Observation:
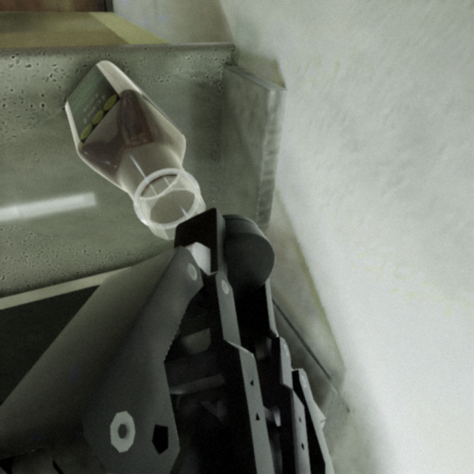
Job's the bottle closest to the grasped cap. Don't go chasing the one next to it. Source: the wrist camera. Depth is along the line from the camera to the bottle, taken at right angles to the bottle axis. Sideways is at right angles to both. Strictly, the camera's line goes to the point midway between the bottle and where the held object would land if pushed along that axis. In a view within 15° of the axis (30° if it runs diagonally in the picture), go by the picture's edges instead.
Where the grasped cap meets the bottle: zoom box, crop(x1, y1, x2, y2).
crop(80, 130, 280, 330)
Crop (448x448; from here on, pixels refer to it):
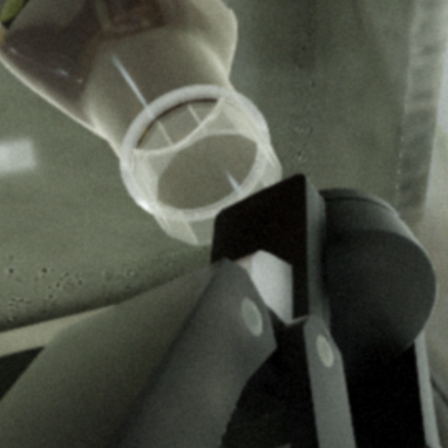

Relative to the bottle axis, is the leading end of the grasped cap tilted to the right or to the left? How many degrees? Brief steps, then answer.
Leading end at (321, 264)
10 mm back along its center line: (337, 292)
If it were straight, that would be at (341, 293)
The difference has a component of 3.5 px to the left
At about 4.88 px/mm, that's 3.5 / 4.88 = 0.7 mm
Its back end leans asin(0.7 / 10) = 4° that way, so its leading end points to the right
Answer: Right, 4°

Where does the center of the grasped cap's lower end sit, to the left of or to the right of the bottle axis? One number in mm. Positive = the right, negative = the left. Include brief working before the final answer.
Leading end at (321, 264), bottle at (218, 189)
Gap along the axis ≈ 36.6 mm
Pushed straight on, it lands at (261, 179)
Its miss has a component of 41.6 px to the right
Scale that way ≈ 4.09 px/mm
Offset = 41.6 / 4.09 = 10.2 mm
Answer: +10.2

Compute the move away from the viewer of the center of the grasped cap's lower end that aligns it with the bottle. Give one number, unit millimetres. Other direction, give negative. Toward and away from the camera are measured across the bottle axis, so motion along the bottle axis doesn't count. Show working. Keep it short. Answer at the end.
Leading end at (321, 264), bottle at (218, 189)
Gap along the axis ≈ 36.6 mm
Pushed straight on, it lands at (261, 179)
Its miss has a component of 14.5 px away from the viewer
Scale that way ≈ 3.28 px/mm
Offset = 14.5 / 3.28 = 4.4 mm
Answer: -4.4

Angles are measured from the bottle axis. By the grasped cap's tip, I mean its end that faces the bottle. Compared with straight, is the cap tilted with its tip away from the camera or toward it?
It's tilted with its tip away from the camera.

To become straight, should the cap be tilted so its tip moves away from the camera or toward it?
It should be tilted so its tip moves toward the camera.
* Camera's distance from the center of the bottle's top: 19.1 cm
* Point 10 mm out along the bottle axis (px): (231, 211)
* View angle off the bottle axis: 37°
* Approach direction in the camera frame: [-0.44, -0.56, 0.71]
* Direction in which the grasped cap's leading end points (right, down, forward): [-0.34, -0.53, 0.78]
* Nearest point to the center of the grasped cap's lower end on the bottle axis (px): (273, 279)
